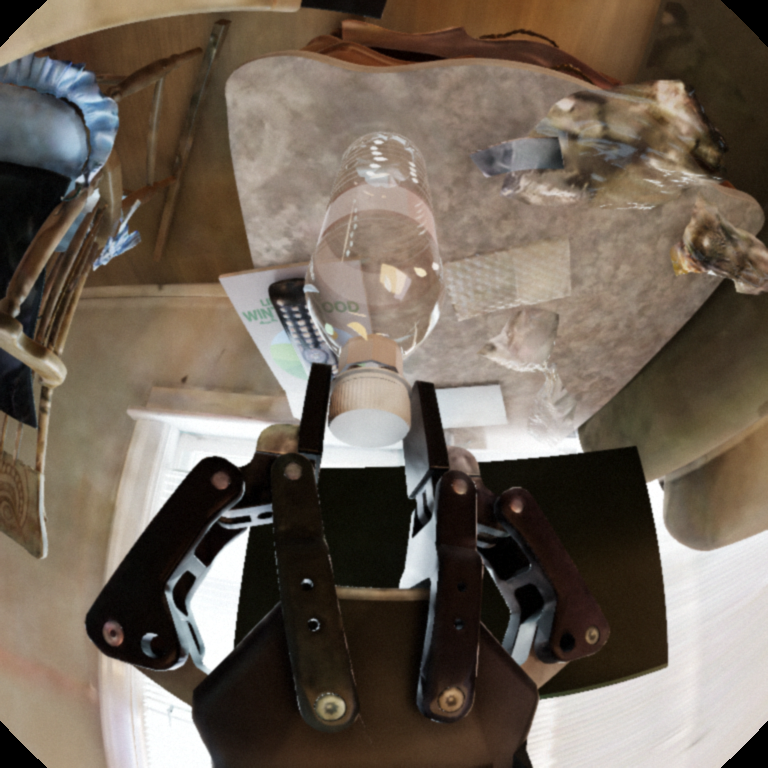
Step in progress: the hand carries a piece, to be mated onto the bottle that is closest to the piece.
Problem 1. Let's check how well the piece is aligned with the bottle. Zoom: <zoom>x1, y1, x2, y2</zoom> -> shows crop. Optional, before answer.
<zoom>300, 320, 440, 460</zoom>
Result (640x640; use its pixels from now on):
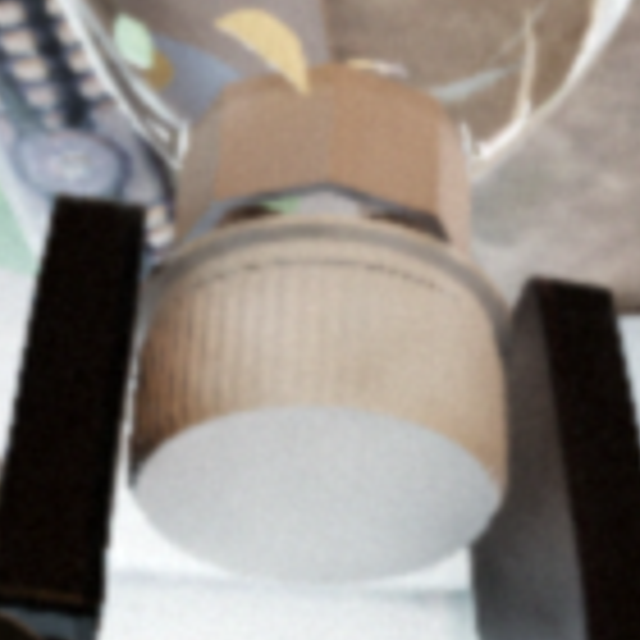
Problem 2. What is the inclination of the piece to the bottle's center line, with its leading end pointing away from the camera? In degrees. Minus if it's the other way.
6
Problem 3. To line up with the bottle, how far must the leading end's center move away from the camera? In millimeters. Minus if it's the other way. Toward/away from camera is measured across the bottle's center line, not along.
0.1
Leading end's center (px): [320, 334]
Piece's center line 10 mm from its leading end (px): [317, 440]
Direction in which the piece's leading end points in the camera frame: [0.00, -0.79, 0.61]
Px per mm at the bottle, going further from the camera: 6.6
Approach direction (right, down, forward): [0.03, -0.85, 0.53]
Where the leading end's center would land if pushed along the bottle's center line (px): [324, 268]
